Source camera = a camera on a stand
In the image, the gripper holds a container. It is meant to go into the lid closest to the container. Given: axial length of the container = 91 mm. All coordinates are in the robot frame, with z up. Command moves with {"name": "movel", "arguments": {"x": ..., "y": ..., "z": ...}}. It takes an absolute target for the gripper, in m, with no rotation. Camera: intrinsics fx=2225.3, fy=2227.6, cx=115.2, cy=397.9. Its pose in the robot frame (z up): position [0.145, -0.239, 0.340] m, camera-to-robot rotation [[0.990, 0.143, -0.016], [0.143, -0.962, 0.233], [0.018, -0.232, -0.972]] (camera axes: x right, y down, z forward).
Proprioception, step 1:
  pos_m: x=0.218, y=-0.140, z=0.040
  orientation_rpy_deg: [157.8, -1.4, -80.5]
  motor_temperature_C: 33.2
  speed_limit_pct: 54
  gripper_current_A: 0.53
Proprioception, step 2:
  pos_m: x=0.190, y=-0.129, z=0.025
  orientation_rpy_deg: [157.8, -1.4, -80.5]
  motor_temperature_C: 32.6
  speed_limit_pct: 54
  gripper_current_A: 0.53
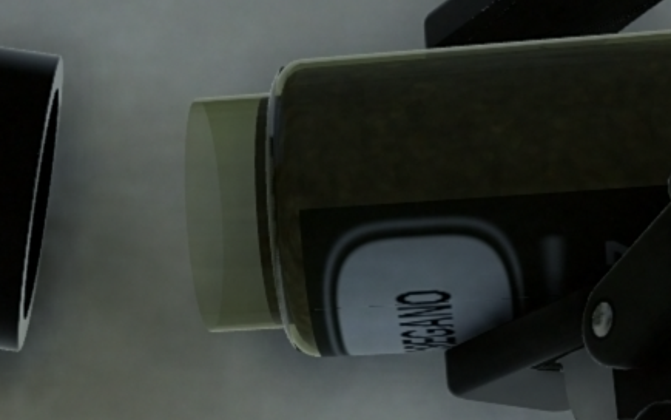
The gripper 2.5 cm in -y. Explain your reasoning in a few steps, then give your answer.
Now at x=0.190, y=-0.129, z=0.025
Move by x=0.000, y=-0.025, z=0.000
x: 0.190 + 0.000 = 0.190
y: -0.129 - 0.025 = -0.154
z: 0.025 + 0.000 = 0.025
Answer: {"name": "movel", "arguments": {"x": 0.190, "y": -0.154, "z": 0.025}}
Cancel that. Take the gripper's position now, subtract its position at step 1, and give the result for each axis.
x=-0.028, y=0.011, z=-0.015
